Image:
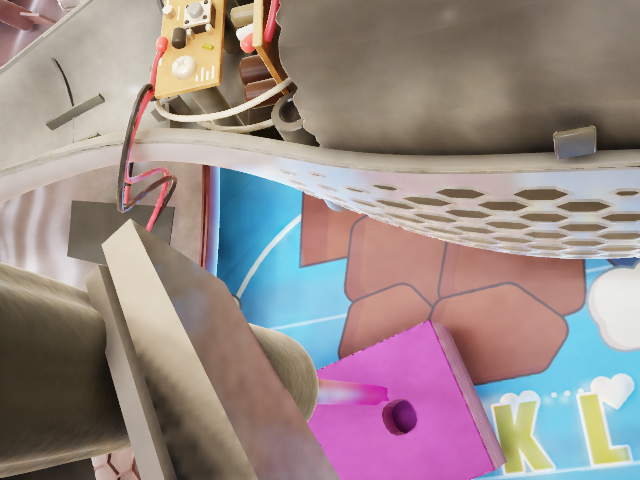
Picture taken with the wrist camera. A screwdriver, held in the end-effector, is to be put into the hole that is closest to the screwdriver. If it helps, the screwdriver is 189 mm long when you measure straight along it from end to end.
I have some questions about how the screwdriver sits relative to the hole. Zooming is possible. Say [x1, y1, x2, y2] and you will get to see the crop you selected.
[340, 340, 480, 480]
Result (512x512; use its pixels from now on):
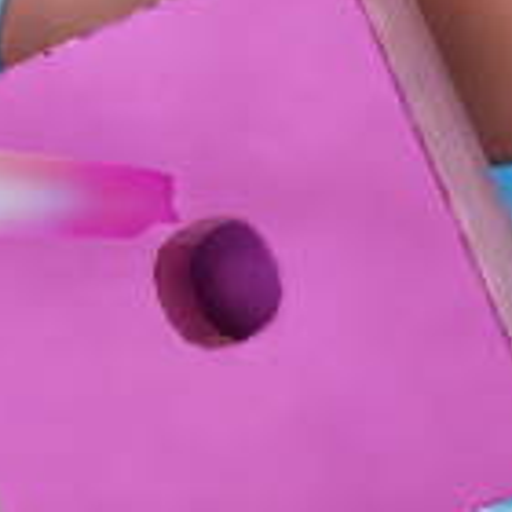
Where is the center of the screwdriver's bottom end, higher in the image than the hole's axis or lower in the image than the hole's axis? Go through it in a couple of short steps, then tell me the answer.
Leading end at (167, 203), hole at (216, 281)
Gap along the axis ≈ 3.6 mm
Pushed straight in, it lands at (181, 203)
Its miss has a component of 77.8 px toward the top of the picture
Scale that way ≈ 14.64 px/mm
Offset = 77.8 / 14.64 = 5.3 mm
Answer: higher
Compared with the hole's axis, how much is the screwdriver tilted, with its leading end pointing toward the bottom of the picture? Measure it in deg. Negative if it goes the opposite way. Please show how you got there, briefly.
Leading end at (167, 203)
30 mm back along its center line: (38, 195)
If it were straight, that would be at (35, 203)
The difference has a component of 7.9 px toward the top of the picture
At about 17.29 px/mm, that's 7.9 / 17.29 = 0.5 mm
Its rear end leans asin(0.5 / 30) = 1° that way, so its leading end points toward the bottom of the picture
Answer: 1
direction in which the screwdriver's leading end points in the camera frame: [0.34, 0.21, 0.92]
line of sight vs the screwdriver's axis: 15°
